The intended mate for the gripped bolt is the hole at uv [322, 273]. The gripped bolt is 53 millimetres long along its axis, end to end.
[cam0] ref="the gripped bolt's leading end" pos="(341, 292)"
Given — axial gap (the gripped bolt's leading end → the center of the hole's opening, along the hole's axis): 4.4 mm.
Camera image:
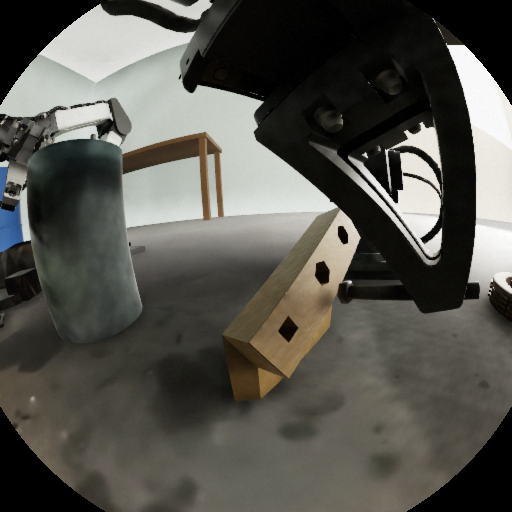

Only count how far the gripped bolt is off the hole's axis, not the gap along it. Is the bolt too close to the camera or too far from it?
Too far

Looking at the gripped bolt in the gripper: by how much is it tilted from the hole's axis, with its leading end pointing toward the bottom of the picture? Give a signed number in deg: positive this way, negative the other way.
-7

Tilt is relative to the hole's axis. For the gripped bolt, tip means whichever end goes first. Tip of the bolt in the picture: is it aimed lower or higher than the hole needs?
higher
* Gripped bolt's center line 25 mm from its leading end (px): (401, 292)
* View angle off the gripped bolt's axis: 60 deg
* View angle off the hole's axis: 53 deg
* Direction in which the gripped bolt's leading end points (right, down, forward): [-0.59, 0.08, 0.80]
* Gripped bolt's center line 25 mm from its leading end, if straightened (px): (400, 284)
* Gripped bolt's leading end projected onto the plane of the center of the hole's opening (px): (332, 292)
